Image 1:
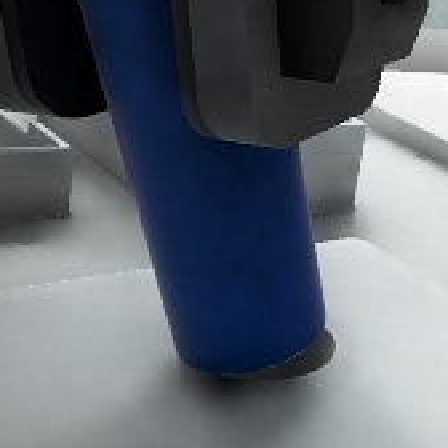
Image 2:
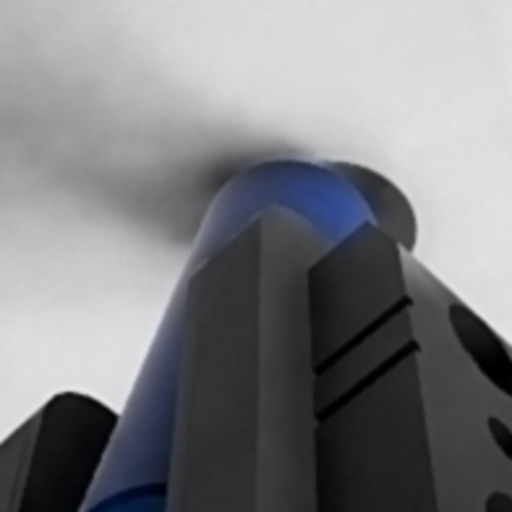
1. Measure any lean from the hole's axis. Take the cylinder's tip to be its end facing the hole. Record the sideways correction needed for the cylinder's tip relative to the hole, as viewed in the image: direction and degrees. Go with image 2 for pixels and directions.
Left, 5°
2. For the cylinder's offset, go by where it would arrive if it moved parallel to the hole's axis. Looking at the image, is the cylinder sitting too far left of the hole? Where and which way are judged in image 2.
Yes
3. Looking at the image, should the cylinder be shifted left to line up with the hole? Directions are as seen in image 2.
No
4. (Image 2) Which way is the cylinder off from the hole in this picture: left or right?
left
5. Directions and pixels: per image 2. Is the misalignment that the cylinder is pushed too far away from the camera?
No
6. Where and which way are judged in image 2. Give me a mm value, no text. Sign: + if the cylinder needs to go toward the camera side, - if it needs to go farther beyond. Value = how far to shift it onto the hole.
-2
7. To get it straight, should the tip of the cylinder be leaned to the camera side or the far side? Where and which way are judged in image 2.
Lean it 17° to the camera side.
